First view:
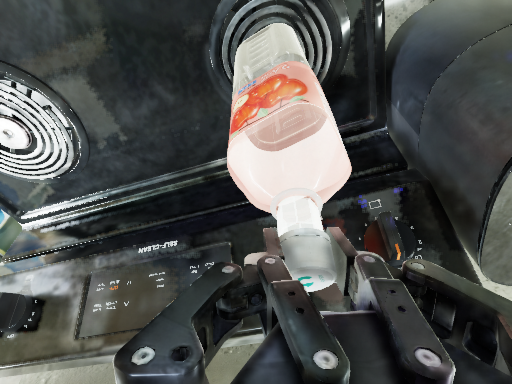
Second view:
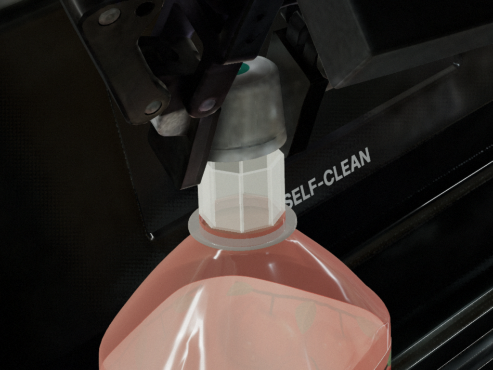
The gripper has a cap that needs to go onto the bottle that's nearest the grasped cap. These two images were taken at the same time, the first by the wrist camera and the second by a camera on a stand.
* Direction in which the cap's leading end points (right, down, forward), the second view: [0.09, 0.91, 0.41]
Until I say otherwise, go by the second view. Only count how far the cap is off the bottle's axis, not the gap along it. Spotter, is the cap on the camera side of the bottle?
No
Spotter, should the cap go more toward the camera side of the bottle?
Yes
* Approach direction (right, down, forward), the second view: [0.04, 0.88, 0.46]
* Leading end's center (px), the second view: (234, 142)
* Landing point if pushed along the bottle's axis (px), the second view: (235, 153)
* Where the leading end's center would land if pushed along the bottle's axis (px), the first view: (301, 237)
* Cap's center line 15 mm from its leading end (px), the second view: (229, 96)
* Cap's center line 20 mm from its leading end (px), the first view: (307, 275)
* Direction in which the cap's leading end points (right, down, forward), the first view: [-0.03, -0.74, 0.67]
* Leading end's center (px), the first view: (302, 242)
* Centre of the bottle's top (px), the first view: (300, 235)
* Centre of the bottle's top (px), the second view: (240, 155)
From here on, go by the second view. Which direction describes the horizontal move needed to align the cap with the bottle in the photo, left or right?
Right
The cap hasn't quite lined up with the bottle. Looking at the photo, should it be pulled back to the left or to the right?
It should be pulled back to the right.
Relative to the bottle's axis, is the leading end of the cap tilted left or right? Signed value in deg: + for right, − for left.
3
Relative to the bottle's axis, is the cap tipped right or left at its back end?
Left
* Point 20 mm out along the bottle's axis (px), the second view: (237, 94)
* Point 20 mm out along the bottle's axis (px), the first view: (305, 265)
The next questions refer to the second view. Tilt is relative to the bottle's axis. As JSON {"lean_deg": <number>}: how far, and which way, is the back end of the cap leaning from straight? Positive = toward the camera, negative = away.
{"lean_deg": -3}
